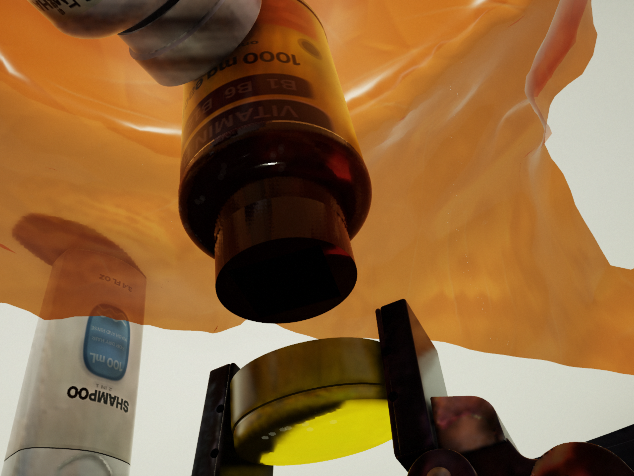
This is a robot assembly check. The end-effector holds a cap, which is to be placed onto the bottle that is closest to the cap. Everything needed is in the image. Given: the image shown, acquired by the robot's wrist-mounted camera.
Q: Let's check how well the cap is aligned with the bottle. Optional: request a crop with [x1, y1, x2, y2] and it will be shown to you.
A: [130, 106, 500, 476]
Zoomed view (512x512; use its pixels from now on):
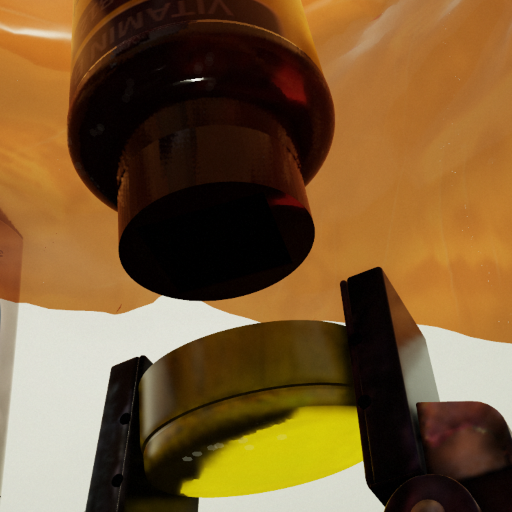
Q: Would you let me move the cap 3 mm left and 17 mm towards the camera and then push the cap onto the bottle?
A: Not yet. Swing the cap's back end 4.8 degrees towards the camera, pivoting on its leading end. Then make that move, and push it straight on.
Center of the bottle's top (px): (218, 247)
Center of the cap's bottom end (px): (256, 374)
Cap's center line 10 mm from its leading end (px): (266, 432)
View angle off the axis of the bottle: 54.0 degrees
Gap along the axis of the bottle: 15 mm
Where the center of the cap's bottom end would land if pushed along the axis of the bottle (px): (245, 300)
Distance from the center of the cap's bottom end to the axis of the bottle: 18 mm
